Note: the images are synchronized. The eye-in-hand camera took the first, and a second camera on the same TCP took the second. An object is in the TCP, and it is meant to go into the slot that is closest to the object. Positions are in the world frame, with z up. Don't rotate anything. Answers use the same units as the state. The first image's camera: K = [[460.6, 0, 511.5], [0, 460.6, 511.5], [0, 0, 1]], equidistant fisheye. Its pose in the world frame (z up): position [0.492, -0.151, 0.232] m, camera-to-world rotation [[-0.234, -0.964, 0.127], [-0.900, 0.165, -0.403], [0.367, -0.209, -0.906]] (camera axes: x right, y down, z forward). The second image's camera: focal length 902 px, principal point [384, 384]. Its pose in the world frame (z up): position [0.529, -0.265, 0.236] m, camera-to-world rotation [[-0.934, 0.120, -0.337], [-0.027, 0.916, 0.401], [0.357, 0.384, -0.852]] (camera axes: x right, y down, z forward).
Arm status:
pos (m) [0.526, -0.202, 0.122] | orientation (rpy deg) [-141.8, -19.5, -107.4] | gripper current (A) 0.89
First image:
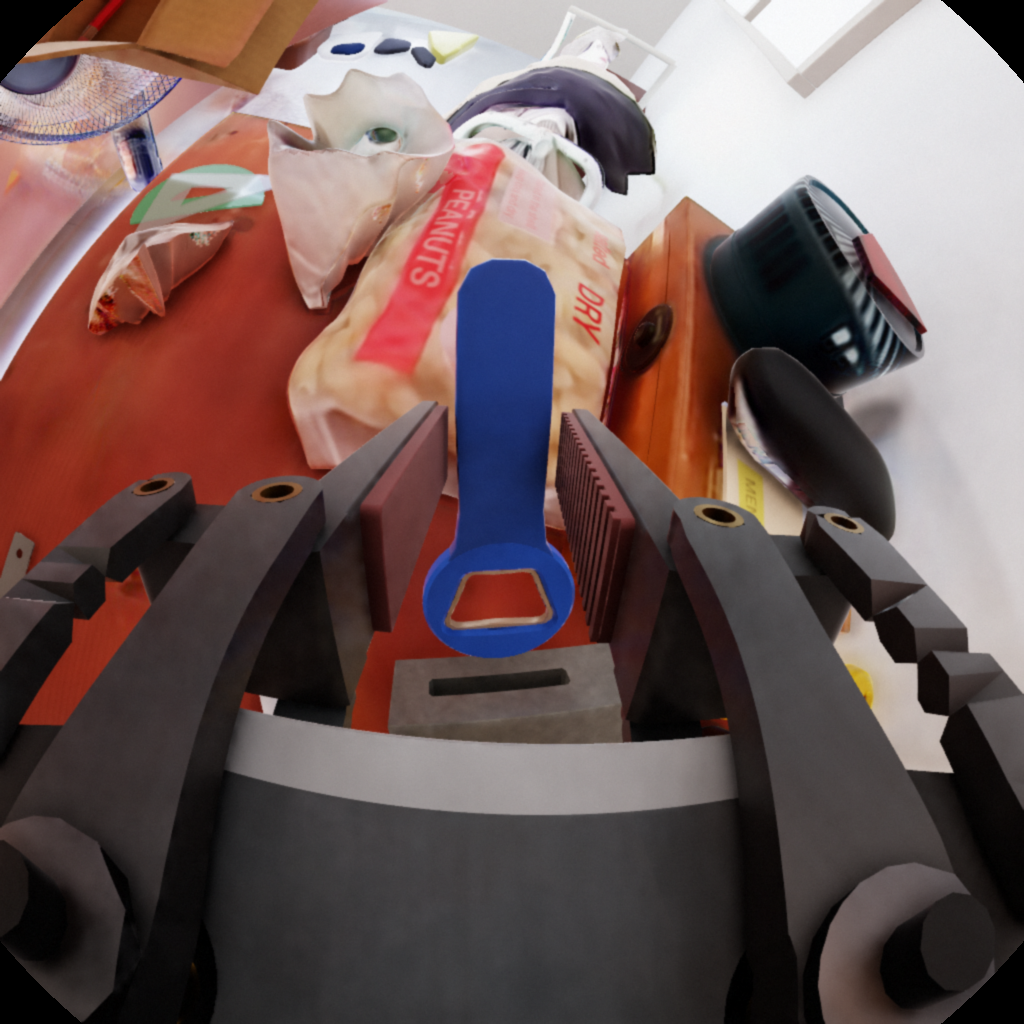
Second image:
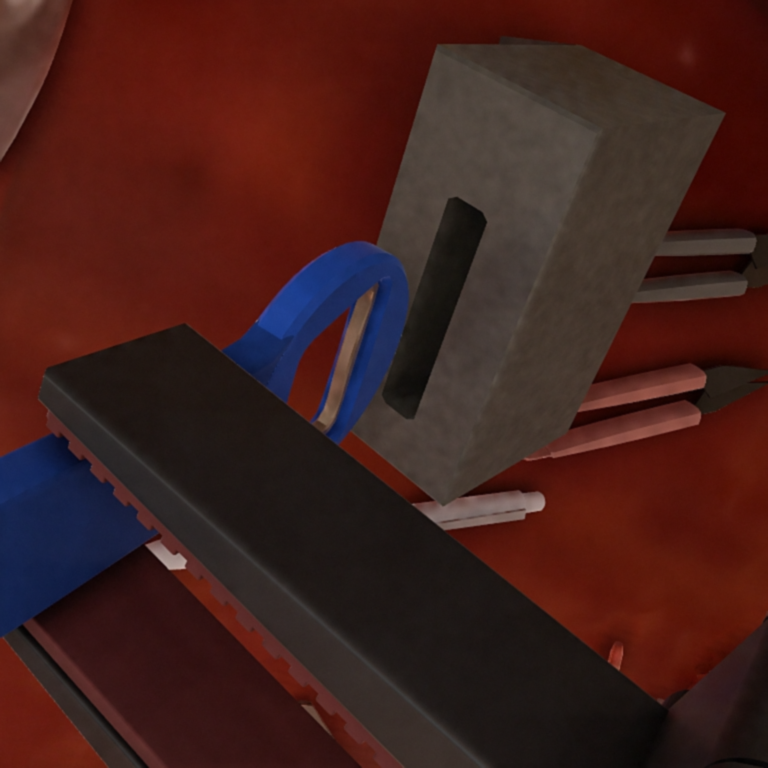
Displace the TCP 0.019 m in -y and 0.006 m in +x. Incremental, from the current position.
[0.006, -0.019, 0.000]
